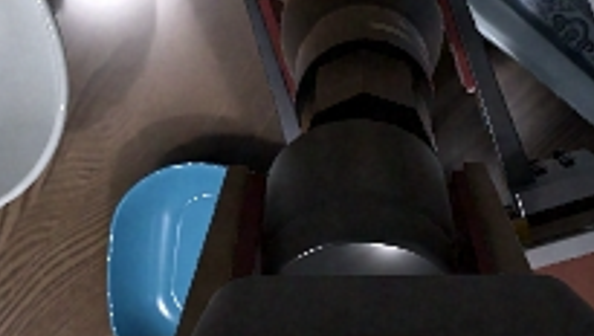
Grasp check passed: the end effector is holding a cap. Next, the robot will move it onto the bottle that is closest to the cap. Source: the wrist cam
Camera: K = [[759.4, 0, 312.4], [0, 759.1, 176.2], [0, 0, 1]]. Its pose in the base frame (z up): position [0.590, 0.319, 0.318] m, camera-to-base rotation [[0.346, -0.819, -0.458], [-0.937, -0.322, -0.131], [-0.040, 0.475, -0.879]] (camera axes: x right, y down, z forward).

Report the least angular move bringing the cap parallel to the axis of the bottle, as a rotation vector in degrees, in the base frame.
[-5, 9, 0]
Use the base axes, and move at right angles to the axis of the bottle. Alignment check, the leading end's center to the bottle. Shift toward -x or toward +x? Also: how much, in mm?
2.7 mm +x
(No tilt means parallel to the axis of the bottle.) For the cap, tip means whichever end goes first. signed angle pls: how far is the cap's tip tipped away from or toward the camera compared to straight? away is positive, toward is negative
-11°
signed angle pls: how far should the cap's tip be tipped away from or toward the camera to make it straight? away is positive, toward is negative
+11°
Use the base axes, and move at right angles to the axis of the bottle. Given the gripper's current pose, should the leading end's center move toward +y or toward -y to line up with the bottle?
-y
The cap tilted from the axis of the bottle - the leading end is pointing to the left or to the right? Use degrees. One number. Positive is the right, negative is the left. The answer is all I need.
-1
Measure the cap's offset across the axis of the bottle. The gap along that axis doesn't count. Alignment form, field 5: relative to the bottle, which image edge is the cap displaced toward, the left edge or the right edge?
Left edge
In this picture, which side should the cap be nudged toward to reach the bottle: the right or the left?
It should be nudged toward the right.
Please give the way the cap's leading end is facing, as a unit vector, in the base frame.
[0.16, 0.09, -0.98]
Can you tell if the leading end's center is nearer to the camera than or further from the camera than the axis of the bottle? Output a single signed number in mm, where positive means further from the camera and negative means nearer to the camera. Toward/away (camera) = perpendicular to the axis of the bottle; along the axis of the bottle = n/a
+1.9
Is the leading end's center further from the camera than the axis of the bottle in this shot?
yes
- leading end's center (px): [355, 192]
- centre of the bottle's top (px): [366, 156]
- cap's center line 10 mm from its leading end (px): [357, 231]
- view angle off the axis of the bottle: 27°
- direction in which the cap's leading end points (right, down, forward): [0.01, -0.63, 0.78]
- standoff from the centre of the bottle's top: 10.0 mm
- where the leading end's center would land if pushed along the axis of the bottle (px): [354, 166]
